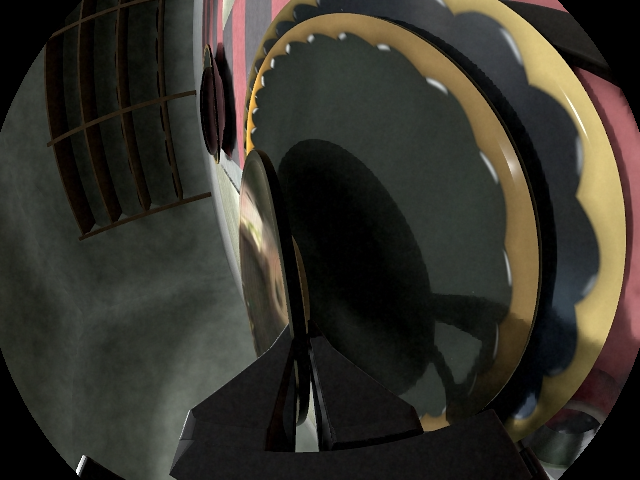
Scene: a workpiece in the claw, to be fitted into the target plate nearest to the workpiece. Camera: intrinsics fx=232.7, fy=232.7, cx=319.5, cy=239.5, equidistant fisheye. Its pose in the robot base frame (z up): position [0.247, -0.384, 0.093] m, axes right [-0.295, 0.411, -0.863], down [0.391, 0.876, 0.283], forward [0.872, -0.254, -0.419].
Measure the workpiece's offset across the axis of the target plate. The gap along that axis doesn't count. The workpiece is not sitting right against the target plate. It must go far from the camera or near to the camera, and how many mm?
Near to the camera, by 29.1 mm.
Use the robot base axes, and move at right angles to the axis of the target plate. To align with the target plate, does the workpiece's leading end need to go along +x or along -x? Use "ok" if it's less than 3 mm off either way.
-x
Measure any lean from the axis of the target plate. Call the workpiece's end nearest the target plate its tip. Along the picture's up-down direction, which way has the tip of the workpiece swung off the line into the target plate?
Downward
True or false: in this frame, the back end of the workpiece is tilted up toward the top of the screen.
True
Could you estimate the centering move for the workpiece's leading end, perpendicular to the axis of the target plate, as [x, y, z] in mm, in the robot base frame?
[-33.0, -17.0, 0.0]
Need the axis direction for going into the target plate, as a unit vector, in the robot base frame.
[0.00, 0.00, -1.00]
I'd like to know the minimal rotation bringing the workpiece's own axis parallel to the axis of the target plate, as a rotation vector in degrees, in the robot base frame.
[-12, 4, 0]
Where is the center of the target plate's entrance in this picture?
(303, 249)
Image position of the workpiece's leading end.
(288, 286)
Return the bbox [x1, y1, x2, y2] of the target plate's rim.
[249, 28, 512, 422]
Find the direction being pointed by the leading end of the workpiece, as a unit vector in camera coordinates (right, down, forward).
[0.91, -0.07, 0.41]
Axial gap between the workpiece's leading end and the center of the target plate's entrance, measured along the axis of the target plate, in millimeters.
13.6 mm
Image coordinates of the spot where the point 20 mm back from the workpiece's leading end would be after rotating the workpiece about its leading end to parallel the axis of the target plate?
(266, 294)
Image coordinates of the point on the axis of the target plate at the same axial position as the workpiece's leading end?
(286, 255)
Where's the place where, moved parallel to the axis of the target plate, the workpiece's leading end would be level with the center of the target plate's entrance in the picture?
(302, 280)
